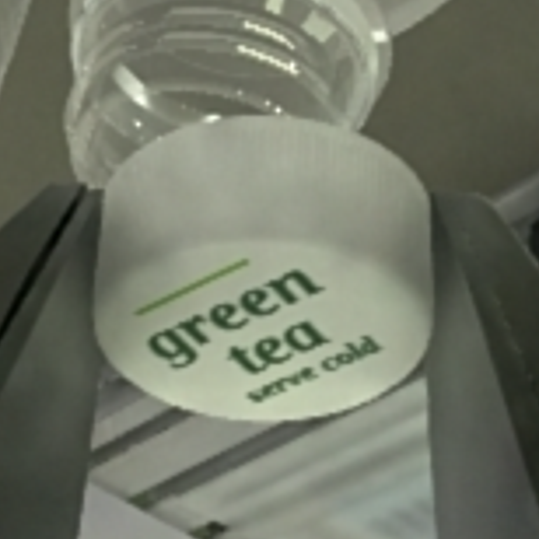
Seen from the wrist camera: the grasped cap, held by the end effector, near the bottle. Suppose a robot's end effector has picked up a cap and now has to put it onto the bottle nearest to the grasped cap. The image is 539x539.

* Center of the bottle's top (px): (201, 172)
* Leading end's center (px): (266, 222)
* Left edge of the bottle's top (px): (67, 146)
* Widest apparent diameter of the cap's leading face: 331 px
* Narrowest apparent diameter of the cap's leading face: 202 px
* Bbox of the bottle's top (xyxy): [70, 81, 333, 254]
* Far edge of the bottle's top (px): (187, 251)
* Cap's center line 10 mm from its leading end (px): (263, 313)
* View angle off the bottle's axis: 51 deg
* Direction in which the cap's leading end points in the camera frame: [0.00, -0.72, 0.70]
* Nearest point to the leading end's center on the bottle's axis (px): (195, 198)
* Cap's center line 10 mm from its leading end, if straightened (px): (250, 312)
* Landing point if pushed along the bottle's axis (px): (271, 196)
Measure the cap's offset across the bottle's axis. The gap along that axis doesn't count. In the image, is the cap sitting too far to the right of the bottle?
Yes
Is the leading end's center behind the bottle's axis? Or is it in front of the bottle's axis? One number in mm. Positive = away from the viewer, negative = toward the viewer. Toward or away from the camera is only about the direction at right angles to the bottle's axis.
1.5
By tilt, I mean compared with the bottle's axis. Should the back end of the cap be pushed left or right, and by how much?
Left, 7°
